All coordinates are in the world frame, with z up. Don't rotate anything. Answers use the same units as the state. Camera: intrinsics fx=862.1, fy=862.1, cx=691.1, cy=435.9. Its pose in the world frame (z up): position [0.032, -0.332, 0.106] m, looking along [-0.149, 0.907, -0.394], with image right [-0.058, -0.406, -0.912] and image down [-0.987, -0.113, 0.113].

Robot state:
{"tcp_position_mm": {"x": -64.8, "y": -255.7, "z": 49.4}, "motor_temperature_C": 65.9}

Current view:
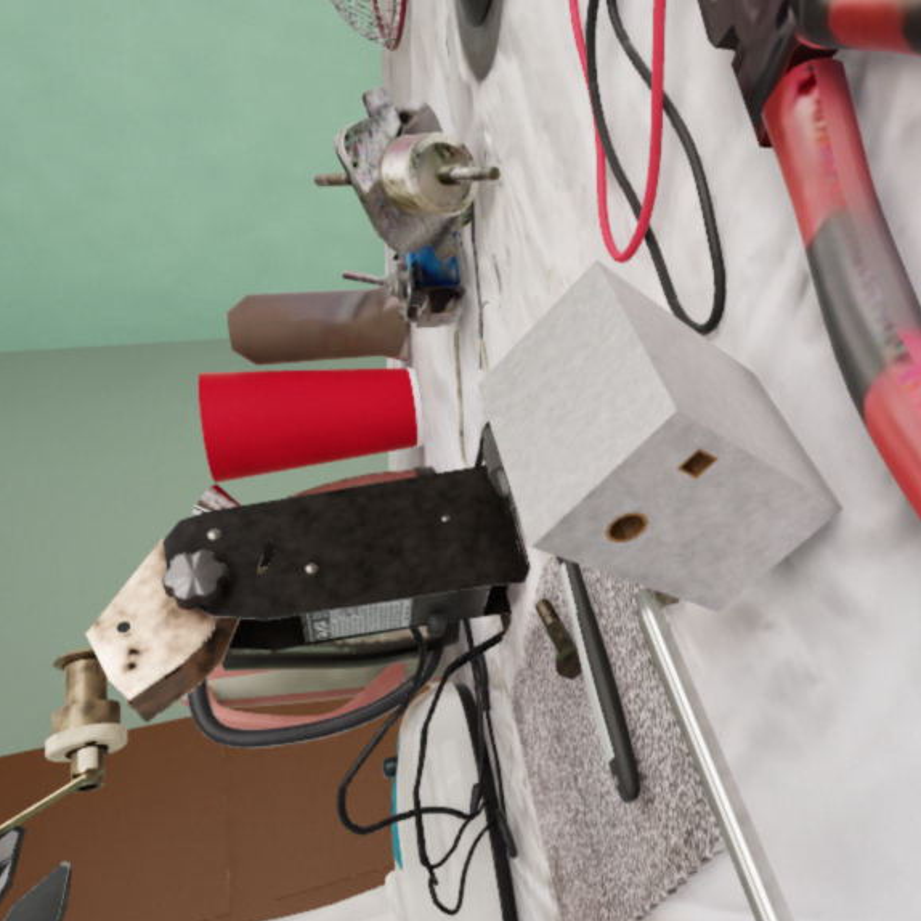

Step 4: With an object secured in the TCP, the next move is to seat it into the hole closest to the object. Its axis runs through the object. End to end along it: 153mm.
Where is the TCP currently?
{"x": -64.8, "y": -255.7, "z": 49.4}
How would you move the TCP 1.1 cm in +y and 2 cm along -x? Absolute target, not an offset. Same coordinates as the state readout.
{"x": -84.8, "y": -244.7, "z": 49.4}
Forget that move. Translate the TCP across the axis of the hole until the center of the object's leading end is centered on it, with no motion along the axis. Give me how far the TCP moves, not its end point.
{"x": -1.6, "y": 1.2, "z": -3.3}
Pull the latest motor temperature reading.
65.9 C
